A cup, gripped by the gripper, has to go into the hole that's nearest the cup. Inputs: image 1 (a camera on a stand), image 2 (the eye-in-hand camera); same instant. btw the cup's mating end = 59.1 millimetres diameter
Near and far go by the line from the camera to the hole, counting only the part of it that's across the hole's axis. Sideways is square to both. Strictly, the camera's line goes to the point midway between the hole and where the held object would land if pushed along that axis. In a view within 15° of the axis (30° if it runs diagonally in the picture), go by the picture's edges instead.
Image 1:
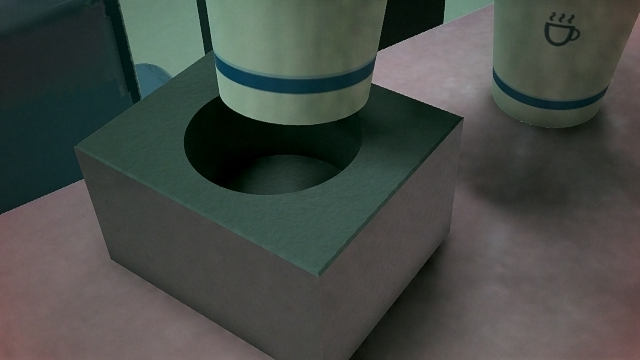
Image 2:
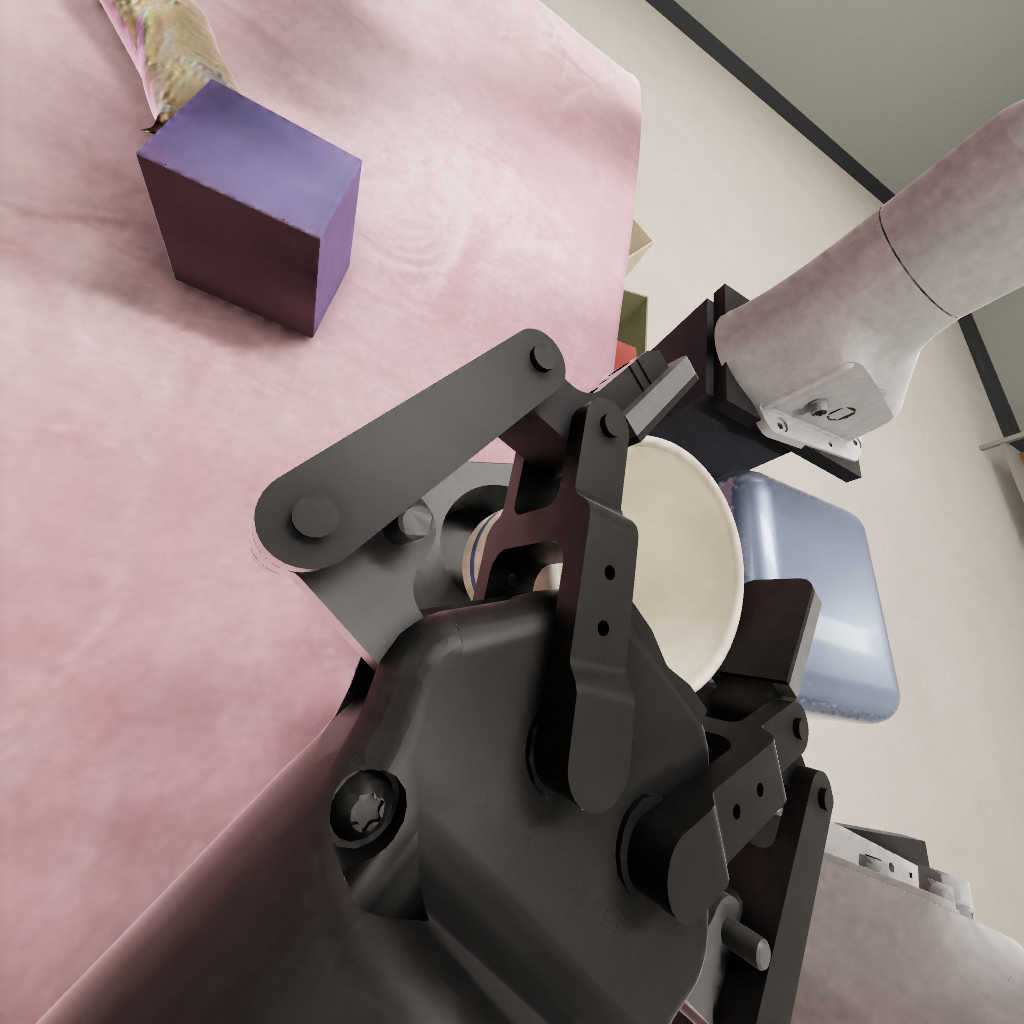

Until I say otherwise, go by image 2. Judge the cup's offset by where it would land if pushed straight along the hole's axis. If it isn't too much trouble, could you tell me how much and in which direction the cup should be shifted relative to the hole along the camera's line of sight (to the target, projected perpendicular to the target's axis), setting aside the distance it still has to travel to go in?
5.1 mm away from the camera
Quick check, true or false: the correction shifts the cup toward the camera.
False
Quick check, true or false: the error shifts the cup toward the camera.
True
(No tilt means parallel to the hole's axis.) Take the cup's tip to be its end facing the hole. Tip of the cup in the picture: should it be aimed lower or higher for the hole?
lower
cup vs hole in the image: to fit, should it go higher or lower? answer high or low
high
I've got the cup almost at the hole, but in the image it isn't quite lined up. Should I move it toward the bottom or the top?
top
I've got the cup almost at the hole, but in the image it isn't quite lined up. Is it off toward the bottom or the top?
bottom
